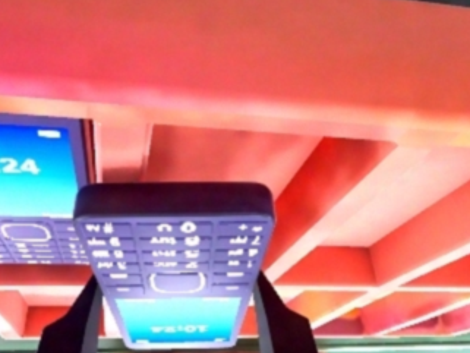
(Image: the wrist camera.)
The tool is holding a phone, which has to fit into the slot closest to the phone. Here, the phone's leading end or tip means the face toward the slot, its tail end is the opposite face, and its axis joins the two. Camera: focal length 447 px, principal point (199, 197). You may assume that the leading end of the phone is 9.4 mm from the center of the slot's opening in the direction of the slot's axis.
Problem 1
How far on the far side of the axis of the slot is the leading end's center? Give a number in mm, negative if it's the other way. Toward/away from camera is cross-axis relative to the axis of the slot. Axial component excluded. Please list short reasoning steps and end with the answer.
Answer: Leading end at (178, 271), slot at (218, 236)
Gap along the axis ≈ 9.4 mm
Pushed straight in, it lands at (178, 249)
Its miss has a component of 11.5 px further from the camera
Scale that way ≈ 0.88 px/mm
Offset = 11.5 / 0.88 = 13.1 mm
Answer: 13.1
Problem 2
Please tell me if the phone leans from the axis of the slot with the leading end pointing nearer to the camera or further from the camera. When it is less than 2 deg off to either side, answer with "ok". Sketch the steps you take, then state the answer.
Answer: If it were straight, the phone would be seen about 73° from end-on
It's seen about 66° from end-on
Its tail end leans 73 - 66 = 7° nearer to the camera, so its leading end points further from the camera
Answer: Further
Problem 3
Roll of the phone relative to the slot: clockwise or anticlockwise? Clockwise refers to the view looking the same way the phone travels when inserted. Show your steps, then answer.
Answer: Across its leading end, its midline runs from (114, 272) to (242, 271)
Matched to the slot, that would run from (113, 268) to (240, 274)
So it's rolled about 9° anticlockwise
Answer: Anticlockwise
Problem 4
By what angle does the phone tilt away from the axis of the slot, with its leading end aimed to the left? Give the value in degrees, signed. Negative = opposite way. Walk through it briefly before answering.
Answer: Leading end at (178, 271)
10 mm back along its center line: (178, 296)
If it were straight, that would be at (179, 296)
The difference has a component of 0.3 px to the left
At about 2.58 px/mm, that's 0.3 / 2.58 = 0.1 mm
Its tail end leans asin(0.1 / 10) = 1° that way, so its leading end points to the right
Answer: -1
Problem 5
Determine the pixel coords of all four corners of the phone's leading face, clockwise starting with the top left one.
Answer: (81, 177), (266, 176), (229, 321), (131, 323)
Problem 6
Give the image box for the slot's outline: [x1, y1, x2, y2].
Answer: [127, 123, 400, 285]
